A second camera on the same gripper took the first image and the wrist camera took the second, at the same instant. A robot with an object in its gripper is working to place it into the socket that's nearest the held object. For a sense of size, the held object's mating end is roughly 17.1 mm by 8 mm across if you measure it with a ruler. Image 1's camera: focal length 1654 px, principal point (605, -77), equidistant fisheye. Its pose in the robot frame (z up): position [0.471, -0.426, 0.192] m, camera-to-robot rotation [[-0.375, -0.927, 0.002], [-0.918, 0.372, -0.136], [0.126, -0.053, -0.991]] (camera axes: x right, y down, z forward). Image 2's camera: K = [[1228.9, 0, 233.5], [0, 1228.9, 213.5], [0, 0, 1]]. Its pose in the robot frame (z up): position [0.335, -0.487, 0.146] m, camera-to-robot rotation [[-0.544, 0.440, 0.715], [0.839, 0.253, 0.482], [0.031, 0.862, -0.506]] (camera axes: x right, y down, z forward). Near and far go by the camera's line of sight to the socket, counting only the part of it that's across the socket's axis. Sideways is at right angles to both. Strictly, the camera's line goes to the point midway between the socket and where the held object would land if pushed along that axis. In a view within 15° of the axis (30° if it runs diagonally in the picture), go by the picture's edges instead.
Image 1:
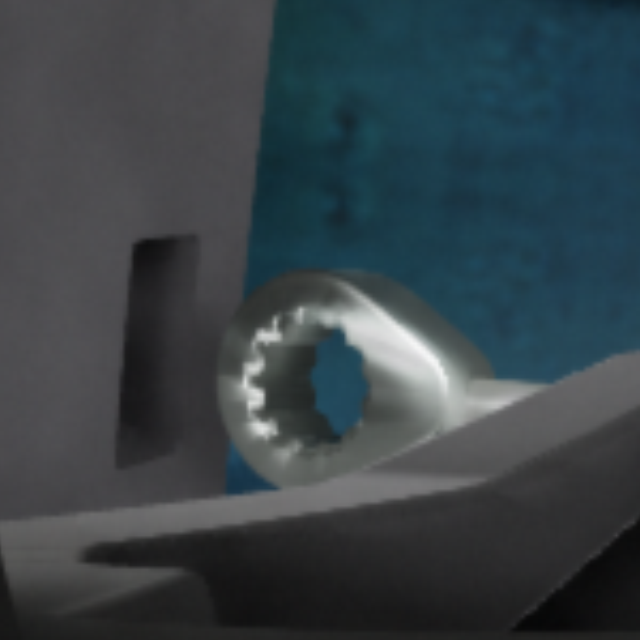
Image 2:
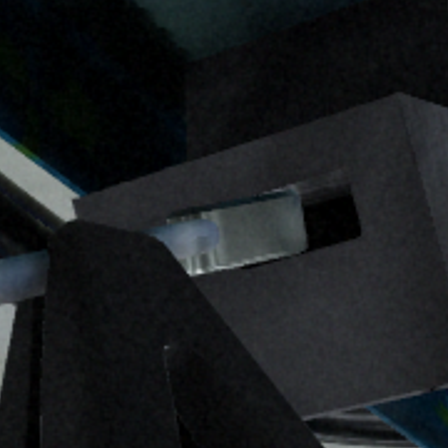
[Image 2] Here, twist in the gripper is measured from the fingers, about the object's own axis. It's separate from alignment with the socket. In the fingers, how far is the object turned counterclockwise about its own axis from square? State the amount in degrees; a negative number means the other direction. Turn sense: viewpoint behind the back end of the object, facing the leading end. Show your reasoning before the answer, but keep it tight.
Across its leading end, its midline runs from (263, 194) to (274, 253)
Square in the fingers, that would run from (254, 197) to (283, 250)
So it's rolled about 20° clockwise
So: -20

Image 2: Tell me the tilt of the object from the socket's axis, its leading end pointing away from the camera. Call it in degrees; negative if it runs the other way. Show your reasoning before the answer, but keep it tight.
Leading end at (268, 223)
50 mm back along its center line: (29, 279)
If it were straight, that would be at (73, 228)
The difference has a component of 47.8 px away from the camera
At about 8.83 px/mm, that's 47.8 / 8.83 = 5.4 mm
Its back end leans asin(5.4 / 50) = 6° that way, so its leading end points towards the camera
So: -6

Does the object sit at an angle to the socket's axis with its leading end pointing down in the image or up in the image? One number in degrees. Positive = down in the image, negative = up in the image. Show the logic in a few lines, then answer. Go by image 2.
Leading end at (268, 223)
50 mm back along its center line: (29, 279)
If it were straight, that would be at (73, 228)
The difference has a component of 51.1 px down in the image
At about 10.31 px/mm, that's 51.1 / 10.31 = 5.0 mm
Its back end leans asin(5.0 / 50) = 6° that way, so its leading end points up in the image
So: -6

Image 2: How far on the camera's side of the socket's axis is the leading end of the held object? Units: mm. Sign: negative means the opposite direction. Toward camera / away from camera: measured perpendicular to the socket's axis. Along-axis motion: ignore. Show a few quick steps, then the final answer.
Image 2: leading end at (268, 223), socket at (292, 220)
Image 1: leading end at (242, 371), socket at (157, 350)
Let g be the gap along the axis, d the offset away from image 2's camera, and s the offset downward in image 2
s ≈ 0.4 mm
In image 2 it looks 3.1 mm out along the axis: 0.36 g + 0.93 d = 3.1
In image 1 it looks 6.8 mm out along the axis: 0.84 g - 0.01 d - 0.54 s = 6.8
Solving: g = 8.4 mm, d = 0.1 mm
So: -0.1

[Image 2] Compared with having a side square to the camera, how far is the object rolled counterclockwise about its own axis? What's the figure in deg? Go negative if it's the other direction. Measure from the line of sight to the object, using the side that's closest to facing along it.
-3

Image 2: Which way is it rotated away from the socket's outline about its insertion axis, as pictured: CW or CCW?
CW
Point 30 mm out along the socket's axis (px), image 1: (497, 433)
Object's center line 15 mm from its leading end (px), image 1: (408, 389)
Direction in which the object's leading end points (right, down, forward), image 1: [-0.92, 0.04, 0.40]
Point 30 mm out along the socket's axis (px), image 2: (200, 222)
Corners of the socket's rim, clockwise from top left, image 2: (224, 205), (345, 167), (363, 236), (241, 271)
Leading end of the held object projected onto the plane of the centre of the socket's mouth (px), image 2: (291, 223)
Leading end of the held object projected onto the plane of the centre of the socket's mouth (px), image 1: (155, 348)

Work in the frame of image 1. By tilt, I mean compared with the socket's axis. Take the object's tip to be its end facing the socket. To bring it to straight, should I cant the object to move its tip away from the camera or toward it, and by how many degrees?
Tip toward the camera, 6°

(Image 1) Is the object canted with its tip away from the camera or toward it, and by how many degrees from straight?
Tip away from the camera, 6°

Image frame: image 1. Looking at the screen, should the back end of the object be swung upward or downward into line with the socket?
downward

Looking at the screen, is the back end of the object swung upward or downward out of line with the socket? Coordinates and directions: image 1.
upward
